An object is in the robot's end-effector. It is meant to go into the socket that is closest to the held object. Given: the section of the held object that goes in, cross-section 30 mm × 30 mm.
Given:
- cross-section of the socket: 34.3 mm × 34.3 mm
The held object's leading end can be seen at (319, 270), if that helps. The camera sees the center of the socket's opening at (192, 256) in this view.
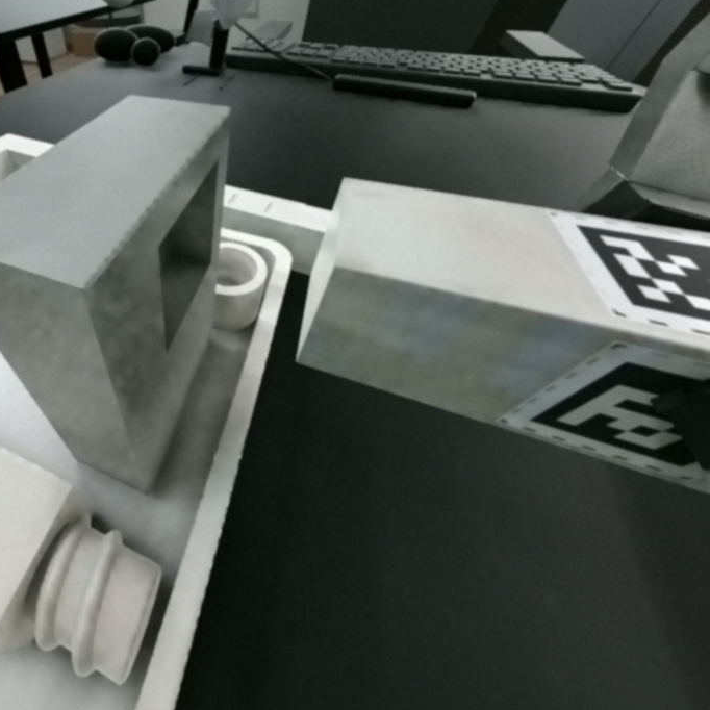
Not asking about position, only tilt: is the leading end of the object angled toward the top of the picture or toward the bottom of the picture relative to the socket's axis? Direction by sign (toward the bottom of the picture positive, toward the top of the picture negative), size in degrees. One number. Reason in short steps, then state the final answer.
Leading end at (319, 270)
50 mm back along its center line: (617, 339)
If it were straight, that would be at (614, 342)
The difference has a component of 3.5 px toward the top of the picture
At about 5.69 px/mm, that's 3.5 / 5.69 = 0.6 mm
Its rear end leans asin(0.6 / 50) = 1° that way, so its leading end points toward the bottom of the picture
Answer: 1
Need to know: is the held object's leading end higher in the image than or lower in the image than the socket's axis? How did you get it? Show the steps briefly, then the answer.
Leading end at (319, 270), socket at (192, 256)
Gap along the axis ≈ 28.3 mm
Pushed straight in, it lands at (198, 240)
Its miss has a component of 17.2 px toward the top of the picture
Scale that way ≈ 4.14 px/mm
Offset = 17.2 / 4.14 = 4.2 mm
Answer: higher
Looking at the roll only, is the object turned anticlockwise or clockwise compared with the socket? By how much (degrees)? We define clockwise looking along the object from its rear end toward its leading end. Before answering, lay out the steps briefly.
Across its leading end, its midline runs from (304, 312) to (339, 214)
Matched to the socket, that would run from (304, 312) to (339, 214)
So it's rolled about 0°
Answer: 0°
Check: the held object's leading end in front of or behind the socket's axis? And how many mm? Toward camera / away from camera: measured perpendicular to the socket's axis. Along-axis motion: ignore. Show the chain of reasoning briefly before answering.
Leading end at (319, 270), socket at (192, 256)
Gap along the axis ≈ 28.3 mm
Pushed straight in, it lands at (198, 240)
Its miss has a component of 2.0 px away from the viewer
Scale that way ≈ 1.03 px/mm
Offset = 2.0 / 1.03 = 1.9 mm
Answer: behind, 1.9 mm
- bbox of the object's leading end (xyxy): [295, 176, 343, 363]
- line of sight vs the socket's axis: 75°
